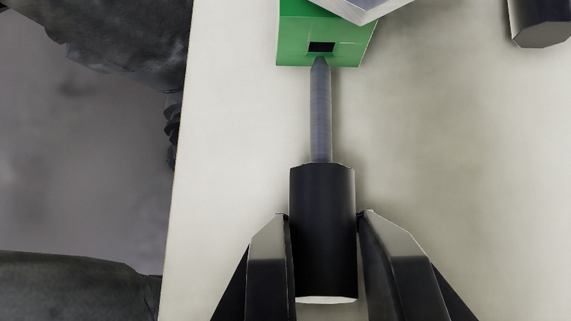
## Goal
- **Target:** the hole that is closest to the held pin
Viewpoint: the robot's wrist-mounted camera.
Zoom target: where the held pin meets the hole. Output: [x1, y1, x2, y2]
[200, 0, 380, 180]
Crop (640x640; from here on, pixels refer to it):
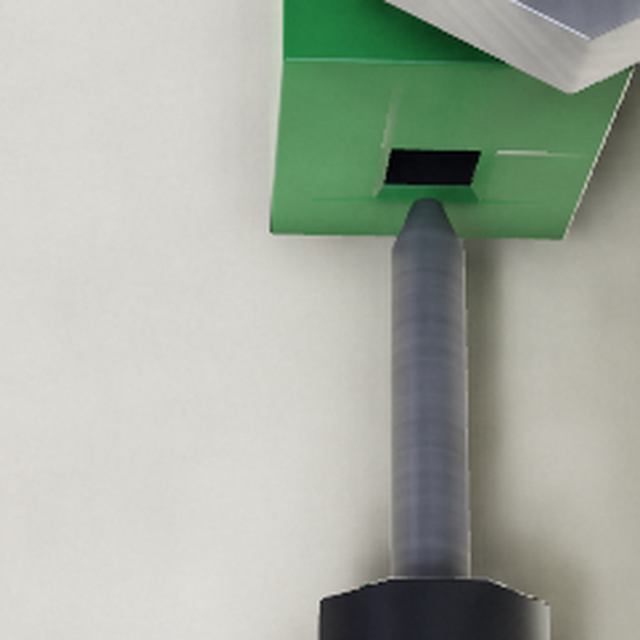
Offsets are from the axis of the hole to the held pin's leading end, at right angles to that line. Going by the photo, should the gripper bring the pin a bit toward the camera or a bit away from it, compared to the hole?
A bit away from the camera, 2.5 mm.
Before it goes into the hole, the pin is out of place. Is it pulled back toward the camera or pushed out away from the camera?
Pulled back
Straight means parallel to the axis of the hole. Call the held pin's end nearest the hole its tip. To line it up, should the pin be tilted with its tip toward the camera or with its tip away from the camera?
Tilt it 4° with its tip toward the camera.
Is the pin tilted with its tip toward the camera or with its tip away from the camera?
It's tilted 4° with its tip away from the camera.
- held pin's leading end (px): [426, 202]
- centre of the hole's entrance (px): [432, 173]
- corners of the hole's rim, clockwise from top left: [390, 150], [481, 152], [472, 194], [385, 192]
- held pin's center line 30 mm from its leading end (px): [430, 624]
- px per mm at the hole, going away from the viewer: 6.7
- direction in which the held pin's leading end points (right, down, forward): [0.01, -0.94, 0.34]
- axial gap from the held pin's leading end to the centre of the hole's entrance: 3.4 mm
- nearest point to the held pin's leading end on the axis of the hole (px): [432, 218]
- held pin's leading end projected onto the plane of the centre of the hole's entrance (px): [426, 155]
